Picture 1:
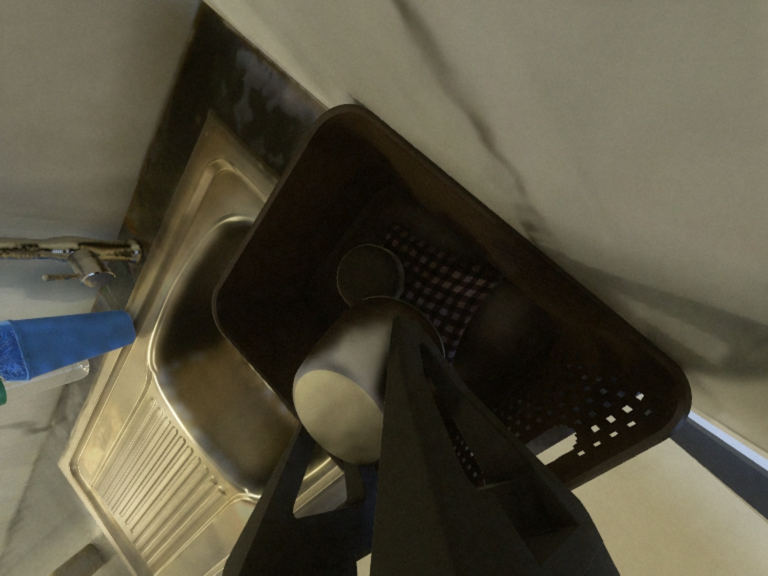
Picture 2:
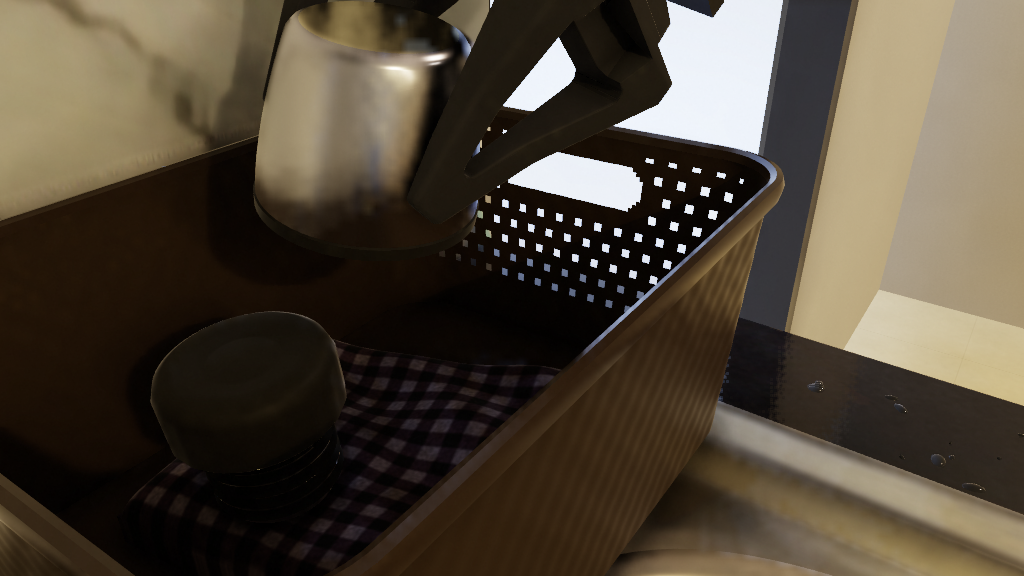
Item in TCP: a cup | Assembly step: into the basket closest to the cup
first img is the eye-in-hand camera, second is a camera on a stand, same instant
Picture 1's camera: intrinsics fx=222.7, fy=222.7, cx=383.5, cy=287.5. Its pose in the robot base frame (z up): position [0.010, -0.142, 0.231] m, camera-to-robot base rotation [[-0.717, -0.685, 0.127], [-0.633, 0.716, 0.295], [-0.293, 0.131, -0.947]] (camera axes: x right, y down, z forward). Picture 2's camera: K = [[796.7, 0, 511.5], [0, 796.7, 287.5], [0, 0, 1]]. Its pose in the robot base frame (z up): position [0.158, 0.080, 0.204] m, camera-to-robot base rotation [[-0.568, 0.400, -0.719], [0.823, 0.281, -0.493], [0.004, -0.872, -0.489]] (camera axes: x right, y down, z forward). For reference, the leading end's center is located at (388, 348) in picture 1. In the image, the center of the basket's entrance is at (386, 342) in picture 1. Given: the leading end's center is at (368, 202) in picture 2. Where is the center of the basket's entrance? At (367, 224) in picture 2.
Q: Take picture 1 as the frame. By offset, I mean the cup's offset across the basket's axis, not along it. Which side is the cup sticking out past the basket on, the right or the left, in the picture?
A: right
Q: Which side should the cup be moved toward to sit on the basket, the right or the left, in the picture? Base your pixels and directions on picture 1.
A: left
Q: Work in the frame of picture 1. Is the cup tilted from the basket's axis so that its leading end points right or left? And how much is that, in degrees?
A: right, 6 degrees
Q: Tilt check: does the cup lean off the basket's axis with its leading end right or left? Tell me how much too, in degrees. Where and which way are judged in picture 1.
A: right, 6 degrees
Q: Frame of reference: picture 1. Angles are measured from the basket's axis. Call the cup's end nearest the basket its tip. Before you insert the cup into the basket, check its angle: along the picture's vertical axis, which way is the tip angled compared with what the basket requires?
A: Up
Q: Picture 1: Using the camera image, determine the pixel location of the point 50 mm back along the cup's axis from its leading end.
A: (341, 413)
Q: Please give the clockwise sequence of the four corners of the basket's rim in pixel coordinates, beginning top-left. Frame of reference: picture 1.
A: (337, 93), (712, 404), (427, 553), (210, 309)
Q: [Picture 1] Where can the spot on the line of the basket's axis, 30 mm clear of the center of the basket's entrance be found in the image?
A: (369, 364)
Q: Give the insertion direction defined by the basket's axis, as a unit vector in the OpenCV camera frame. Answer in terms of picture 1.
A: [0.29, -0.13, 0.95]
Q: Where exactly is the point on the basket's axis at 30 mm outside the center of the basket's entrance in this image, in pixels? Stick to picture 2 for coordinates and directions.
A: (358, 127)
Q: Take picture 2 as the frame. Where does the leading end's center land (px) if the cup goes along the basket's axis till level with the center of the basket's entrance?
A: (370, 220)
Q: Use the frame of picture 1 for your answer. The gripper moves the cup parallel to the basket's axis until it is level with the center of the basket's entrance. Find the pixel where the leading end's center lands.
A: (391, 344)
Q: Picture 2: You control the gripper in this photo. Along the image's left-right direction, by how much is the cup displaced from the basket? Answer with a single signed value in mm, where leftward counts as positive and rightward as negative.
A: -1.0 mm
